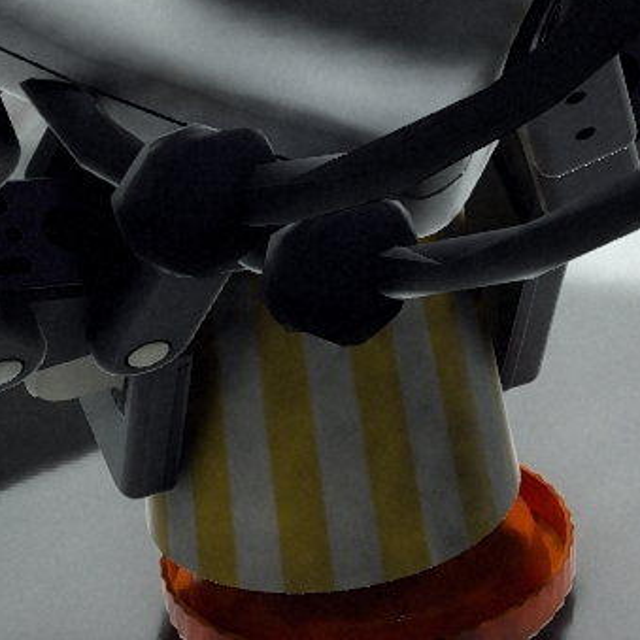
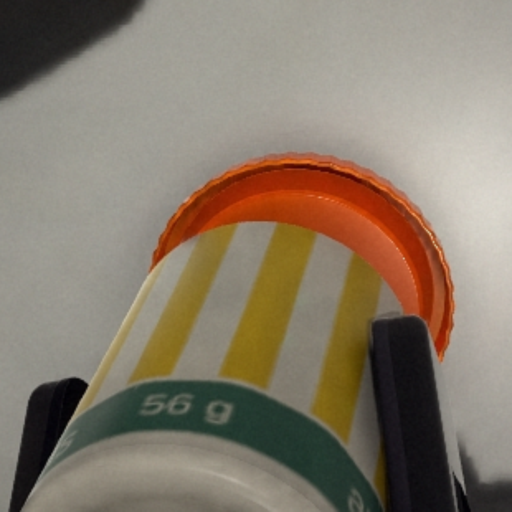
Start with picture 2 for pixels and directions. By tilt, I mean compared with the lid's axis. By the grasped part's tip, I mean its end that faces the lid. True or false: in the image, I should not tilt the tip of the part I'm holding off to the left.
False
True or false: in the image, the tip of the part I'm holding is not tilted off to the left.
True
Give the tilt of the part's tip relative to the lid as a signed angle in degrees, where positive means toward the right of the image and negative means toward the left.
+2°
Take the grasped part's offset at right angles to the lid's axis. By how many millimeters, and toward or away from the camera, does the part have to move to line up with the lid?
5.2 mm toward the camera.
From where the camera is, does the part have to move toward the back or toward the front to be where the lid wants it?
front
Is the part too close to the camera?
No.
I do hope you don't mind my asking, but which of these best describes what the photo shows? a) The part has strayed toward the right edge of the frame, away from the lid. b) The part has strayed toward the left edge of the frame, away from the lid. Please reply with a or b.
b
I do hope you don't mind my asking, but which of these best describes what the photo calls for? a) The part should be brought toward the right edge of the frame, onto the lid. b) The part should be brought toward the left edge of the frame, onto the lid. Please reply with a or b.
a
